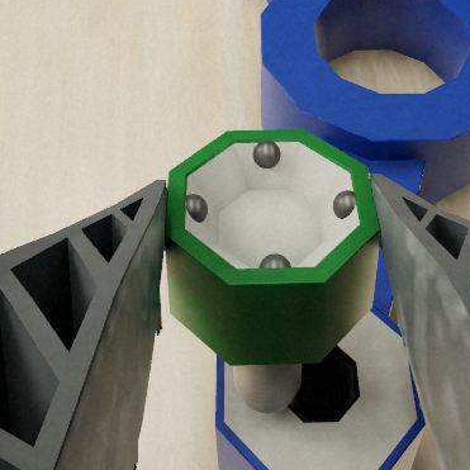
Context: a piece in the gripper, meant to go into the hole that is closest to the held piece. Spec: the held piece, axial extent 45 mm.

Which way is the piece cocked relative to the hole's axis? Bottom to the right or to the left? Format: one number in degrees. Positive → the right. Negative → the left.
1

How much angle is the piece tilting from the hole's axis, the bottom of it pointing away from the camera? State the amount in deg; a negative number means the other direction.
-10

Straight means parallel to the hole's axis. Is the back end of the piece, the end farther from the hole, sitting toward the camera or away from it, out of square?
Away from it

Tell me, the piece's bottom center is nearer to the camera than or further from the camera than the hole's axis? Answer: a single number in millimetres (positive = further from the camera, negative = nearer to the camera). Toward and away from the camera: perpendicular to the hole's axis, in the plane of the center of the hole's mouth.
-3.5

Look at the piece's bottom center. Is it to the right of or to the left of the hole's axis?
left

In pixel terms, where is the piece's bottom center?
[267, 387]

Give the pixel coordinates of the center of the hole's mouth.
[317, 379]

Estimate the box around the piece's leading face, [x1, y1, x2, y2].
[236, 359, 297, 416]

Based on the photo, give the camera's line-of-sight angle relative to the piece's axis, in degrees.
33 degrees

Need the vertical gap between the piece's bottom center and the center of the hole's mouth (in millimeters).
3.0 mm

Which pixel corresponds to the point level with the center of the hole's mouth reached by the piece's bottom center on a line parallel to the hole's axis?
[266, 395]

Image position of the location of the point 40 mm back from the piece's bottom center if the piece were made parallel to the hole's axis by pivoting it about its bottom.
[269, 264]
